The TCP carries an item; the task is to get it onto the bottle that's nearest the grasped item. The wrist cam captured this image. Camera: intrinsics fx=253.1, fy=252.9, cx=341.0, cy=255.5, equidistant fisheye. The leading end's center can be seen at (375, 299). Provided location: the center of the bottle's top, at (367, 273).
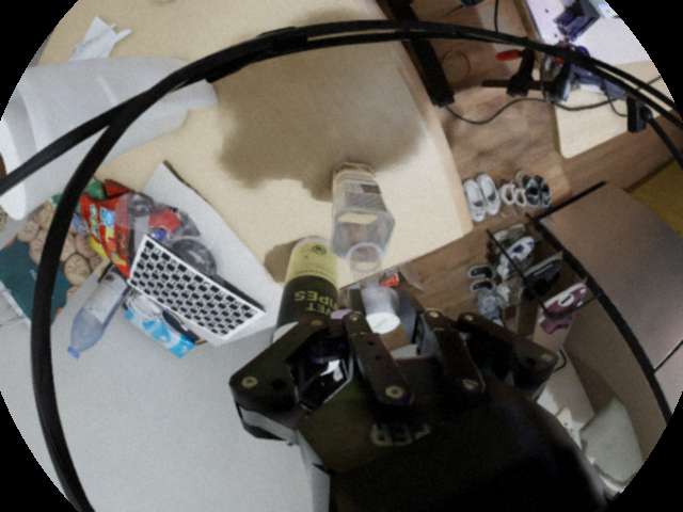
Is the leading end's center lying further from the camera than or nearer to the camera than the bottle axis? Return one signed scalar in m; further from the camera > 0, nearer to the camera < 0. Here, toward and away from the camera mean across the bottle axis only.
0.003
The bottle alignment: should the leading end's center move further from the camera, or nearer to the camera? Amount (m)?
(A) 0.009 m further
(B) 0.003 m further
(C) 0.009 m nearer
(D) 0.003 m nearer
D
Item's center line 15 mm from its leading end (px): (377, 316)
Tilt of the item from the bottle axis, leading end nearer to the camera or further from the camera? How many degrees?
7° nearer
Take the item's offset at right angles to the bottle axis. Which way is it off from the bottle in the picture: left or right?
Right
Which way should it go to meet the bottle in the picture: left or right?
Left
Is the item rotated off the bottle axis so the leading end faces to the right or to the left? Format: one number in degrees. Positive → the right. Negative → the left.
0
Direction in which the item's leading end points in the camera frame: [-0.04, -0.69, 0.72]
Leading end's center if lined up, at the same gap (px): (370, 296)
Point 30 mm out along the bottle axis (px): (370, 301)
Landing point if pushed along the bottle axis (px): (371, 276)
